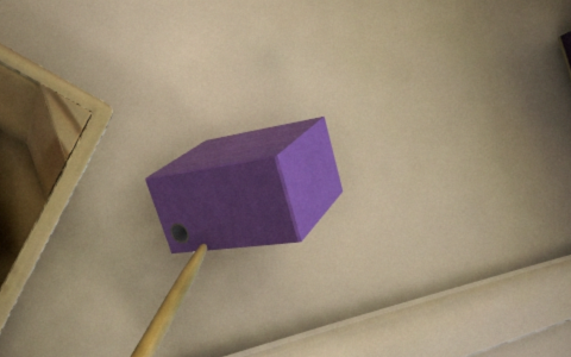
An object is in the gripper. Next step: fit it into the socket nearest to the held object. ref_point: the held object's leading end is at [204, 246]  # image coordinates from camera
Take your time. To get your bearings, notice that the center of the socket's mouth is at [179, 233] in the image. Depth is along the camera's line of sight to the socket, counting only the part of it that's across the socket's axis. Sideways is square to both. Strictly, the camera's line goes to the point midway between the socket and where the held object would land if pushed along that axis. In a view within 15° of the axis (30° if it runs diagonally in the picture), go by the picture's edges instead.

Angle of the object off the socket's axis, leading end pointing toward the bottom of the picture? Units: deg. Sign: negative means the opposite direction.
-11

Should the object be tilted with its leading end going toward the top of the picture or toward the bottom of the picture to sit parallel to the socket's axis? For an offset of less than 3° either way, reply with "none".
down

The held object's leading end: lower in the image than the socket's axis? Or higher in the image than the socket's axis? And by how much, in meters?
lower, 0.0076 m

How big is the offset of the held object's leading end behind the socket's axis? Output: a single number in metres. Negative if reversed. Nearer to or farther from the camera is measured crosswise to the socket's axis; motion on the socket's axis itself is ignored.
-0.0056

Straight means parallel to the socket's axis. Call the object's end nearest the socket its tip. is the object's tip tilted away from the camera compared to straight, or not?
yes

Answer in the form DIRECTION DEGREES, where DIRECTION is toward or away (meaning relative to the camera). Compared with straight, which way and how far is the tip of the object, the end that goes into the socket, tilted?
away 3
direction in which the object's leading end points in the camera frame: [0.27, -0.53, 0.80]
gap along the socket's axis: 0.0019 m
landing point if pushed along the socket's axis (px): [207, 243]
